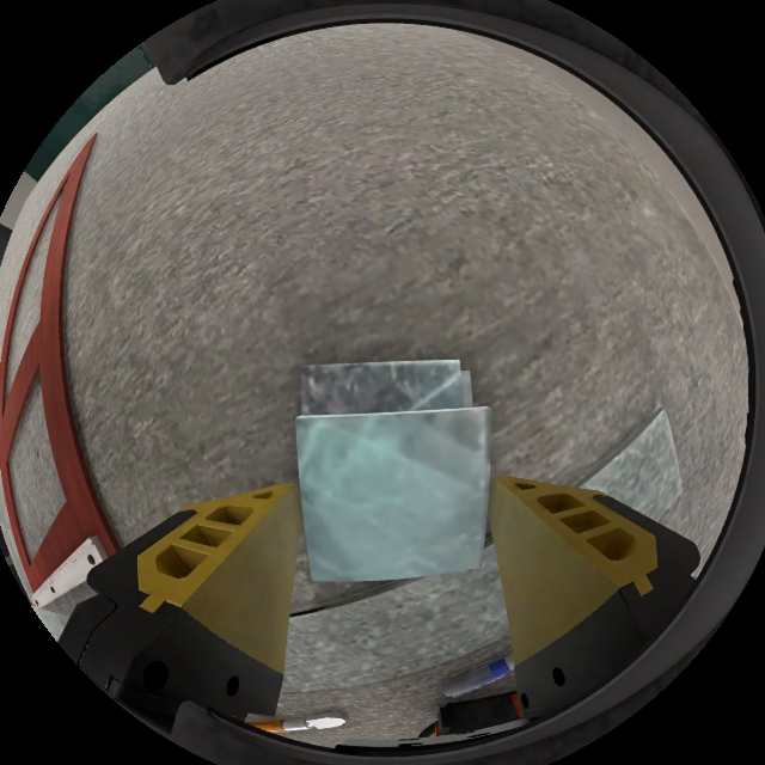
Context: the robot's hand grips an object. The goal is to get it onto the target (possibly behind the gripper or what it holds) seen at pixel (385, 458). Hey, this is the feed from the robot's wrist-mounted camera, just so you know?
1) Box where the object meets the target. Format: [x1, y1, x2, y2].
[190, 190, 640, 640]
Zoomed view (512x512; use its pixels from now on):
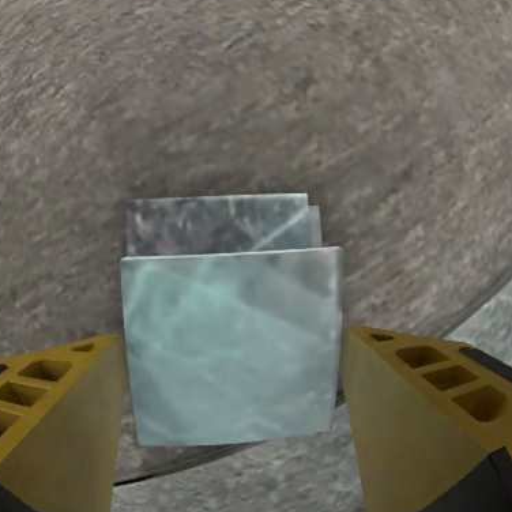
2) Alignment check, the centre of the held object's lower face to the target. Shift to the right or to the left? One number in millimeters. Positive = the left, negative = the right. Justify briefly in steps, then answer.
Leading end at (233, 356), target at (222, 305)
Gap along the axis ≈ 8.3 mm
Pushed straight on, it lands at (233, 348)
Its miss has a component of 10.9 px to the right
Scale that way ≈ 2.99 px/mm
Offset = 10.9 / 2.99 = 3.6 mm
=> 3.6
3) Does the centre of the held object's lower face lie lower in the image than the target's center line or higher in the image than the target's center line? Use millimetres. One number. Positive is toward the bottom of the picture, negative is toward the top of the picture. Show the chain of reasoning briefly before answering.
Leading end at (233, 356), target at (222, 305)
Gap along the axis ≈ 8.3 mm
Pushed straight on, it lands at (233, 348)
Its miss has a component of 43.1 px toward the bottom of the picture
Scale that way ≈ 2.87 px/mm
Offset = 43.1 / 2.87 = 15.0 mm
=> 15.0
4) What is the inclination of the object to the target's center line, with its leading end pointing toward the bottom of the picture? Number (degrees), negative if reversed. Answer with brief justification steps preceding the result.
Leading end at (233, 356)
10 mm back along its center line: (233, 370)
If it were straight, that would be at (232, 366)
The difference has a component of 3.8 px toward the bottom of the picture
At about 3.21 px/mm, that's 3.8 / 3.21 = 1.2 mm
Its rear end leans asin(1.2 / 10) = 7° that way, so its leading end points toward the top of the picture
=> -7
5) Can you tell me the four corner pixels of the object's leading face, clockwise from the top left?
(122, 254), (336, 247), (327, 427), (142, 434)
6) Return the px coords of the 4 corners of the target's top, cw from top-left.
(125, 199), (314, 191), (318, 400), (135, 403)
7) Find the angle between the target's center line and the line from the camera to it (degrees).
9°
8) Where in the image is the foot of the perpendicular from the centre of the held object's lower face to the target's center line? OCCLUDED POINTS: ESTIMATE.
(221, 309)
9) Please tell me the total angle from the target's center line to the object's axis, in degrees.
7°
